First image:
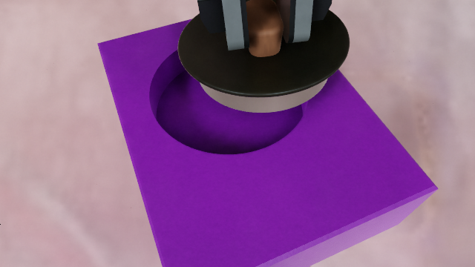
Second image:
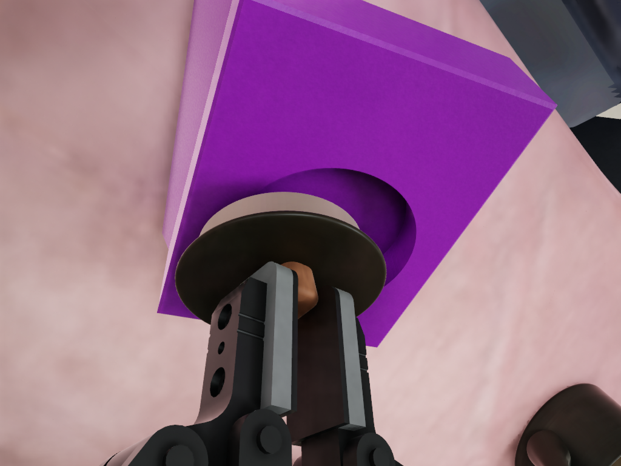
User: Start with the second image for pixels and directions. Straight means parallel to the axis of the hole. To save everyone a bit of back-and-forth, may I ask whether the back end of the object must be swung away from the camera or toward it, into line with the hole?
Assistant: Toward

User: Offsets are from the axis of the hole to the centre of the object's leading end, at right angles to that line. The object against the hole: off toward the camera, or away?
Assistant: toward the camera

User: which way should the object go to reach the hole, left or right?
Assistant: right
